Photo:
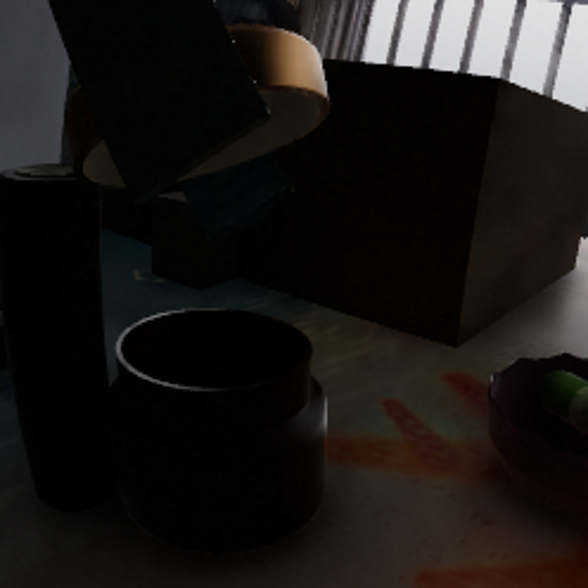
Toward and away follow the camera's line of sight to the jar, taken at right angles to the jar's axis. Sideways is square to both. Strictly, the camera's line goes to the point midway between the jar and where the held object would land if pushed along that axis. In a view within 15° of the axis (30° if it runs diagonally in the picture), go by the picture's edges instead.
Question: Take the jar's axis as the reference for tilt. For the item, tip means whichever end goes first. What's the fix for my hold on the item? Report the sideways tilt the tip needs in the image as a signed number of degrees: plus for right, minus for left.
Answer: -17°
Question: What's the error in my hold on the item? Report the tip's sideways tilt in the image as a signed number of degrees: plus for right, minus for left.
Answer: 17°
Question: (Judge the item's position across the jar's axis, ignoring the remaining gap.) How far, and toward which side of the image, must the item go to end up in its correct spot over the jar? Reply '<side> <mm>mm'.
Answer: right 4.6mm
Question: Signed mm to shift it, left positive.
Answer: -4.6 mm
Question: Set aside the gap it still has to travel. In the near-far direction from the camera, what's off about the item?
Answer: It's too near the camera.
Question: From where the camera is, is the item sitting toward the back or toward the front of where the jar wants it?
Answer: front
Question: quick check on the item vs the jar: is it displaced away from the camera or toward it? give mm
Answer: toward the camera, 4.6 mm
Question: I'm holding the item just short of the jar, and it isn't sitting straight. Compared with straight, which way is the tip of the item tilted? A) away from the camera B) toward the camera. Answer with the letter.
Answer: B
